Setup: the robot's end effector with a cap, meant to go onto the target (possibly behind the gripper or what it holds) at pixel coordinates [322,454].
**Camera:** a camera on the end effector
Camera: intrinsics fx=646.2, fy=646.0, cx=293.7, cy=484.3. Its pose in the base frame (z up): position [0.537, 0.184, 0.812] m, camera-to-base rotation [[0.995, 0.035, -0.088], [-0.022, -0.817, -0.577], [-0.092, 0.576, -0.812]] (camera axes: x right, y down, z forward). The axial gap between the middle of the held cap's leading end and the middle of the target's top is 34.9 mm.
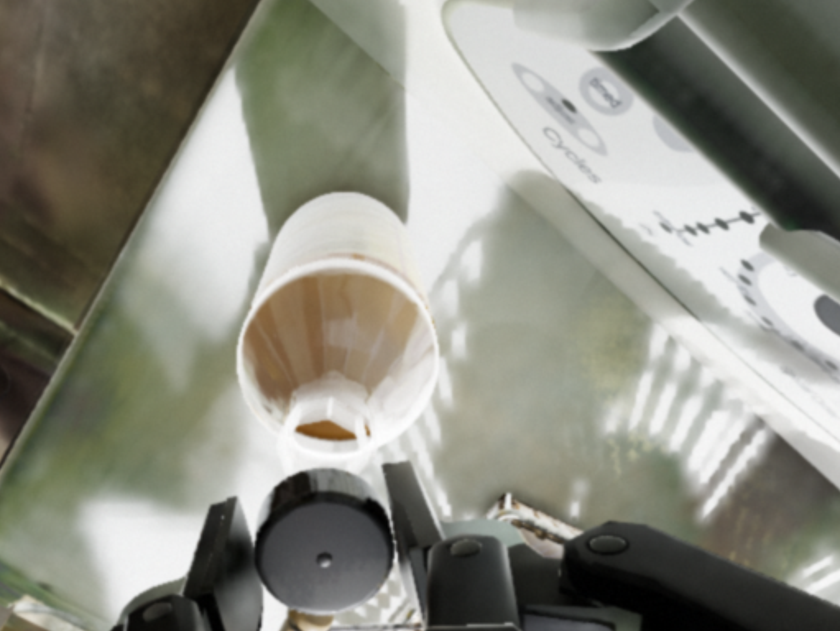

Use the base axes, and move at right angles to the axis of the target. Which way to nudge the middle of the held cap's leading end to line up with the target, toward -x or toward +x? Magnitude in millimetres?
2 mm -x
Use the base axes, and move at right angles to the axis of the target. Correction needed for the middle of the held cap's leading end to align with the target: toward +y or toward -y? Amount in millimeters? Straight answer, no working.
3 mm -y
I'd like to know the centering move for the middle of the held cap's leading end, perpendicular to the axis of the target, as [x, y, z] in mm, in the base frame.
[-2.1, -2.7, 0.0]
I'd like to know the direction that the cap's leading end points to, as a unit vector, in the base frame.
[-0.07, -0.19, -0.98]
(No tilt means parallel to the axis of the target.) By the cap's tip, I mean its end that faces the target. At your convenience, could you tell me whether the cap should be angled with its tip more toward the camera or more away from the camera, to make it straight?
Toward
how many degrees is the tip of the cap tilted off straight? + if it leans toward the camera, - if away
-11°
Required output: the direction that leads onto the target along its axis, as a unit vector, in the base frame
[0.00, 0.00, -1.00]
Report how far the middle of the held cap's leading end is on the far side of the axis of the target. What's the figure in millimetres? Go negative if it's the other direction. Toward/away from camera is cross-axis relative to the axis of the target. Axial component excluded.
-3
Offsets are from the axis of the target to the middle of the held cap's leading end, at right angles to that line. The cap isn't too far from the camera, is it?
No, it isn't.
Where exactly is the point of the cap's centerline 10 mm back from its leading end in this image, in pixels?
[323, 552]
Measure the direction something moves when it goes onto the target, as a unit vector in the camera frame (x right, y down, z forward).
[0.09, -0.58, 0.81]
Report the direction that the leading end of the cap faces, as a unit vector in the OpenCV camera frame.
[0.03, -0.42, 0.91]
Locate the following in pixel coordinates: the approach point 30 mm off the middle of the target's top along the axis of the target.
[314, 524]
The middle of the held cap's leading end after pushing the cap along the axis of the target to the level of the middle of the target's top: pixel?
[329, 446]
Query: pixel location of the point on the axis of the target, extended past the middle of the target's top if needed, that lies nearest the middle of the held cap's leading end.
[313, 537]
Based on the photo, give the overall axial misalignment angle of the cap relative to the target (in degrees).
11
